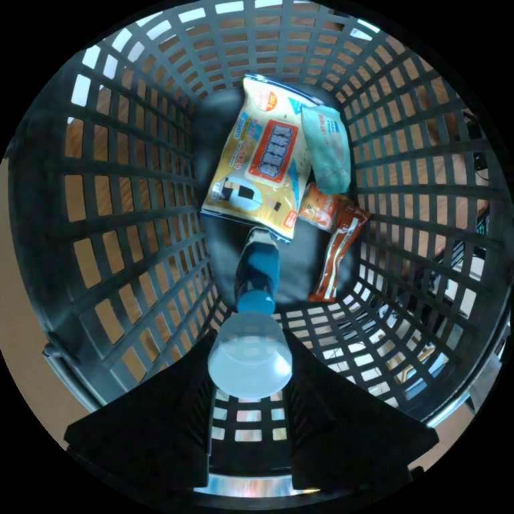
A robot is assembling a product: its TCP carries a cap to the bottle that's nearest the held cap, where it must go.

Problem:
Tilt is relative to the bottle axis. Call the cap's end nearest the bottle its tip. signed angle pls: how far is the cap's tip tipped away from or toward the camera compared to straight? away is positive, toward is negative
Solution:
+13°
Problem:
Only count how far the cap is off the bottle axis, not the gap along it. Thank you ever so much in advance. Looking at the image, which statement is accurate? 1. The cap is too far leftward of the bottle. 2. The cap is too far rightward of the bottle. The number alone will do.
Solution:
1
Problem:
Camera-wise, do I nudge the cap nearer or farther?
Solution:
farther
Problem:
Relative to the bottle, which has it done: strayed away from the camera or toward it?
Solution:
toward
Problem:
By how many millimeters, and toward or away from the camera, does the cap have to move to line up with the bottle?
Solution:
1.8 mm away from the camera.
